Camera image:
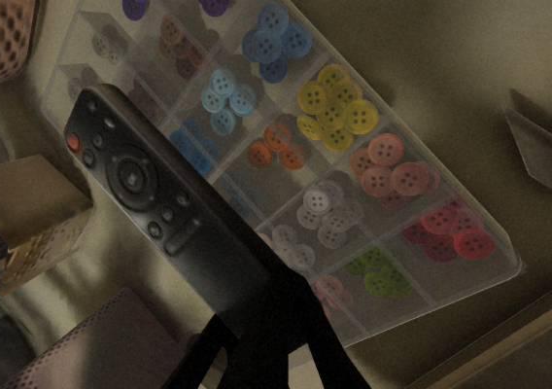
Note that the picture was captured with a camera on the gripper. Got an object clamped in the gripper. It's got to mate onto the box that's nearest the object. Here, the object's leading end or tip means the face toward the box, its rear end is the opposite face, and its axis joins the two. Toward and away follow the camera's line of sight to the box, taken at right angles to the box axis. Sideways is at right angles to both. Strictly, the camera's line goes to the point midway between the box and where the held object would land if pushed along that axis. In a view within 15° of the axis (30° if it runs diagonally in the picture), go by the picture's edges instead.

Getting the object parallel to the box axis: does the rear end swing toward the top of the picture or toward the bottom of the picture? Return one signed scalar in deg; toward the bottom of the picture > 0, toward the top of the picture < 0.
+1
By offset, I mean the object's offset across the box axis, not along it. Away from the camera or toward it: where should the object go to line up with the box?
Toward it
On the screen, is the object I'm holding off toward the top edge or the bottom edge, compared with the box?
bottom
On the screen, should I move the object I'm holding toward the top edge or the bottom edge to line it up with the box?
top
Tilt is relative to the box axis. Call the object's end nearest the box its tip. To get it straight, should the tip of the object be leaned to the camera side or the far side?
Lean it 3° to the camera side.
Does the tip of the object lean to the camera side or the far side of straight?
It leans to the far side, by 3°.
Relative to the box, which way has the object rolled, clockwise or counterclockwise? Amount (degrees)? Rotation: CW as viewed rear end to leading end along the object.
2 degrees counterclockwise
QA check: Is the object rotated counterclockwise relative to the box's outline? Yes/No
Yes
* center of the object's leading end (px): (196, 215)
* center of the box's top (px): (217, 168)
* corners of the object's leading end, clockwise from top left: (111, 77), (332, 310), (275, 345), (82, 136)
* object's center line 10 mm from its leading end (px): (183, 224)
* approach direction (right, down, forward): [0.46, -0.36, 0.82]
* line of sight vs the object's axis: 40 degrees
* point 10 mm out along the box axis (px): (204, 175)
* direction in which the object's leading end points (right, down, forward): [0.42, -0.32, 0.85]
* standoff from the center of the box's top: 4.1 mm
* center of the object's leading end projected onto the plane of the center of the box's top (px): (200, 212)
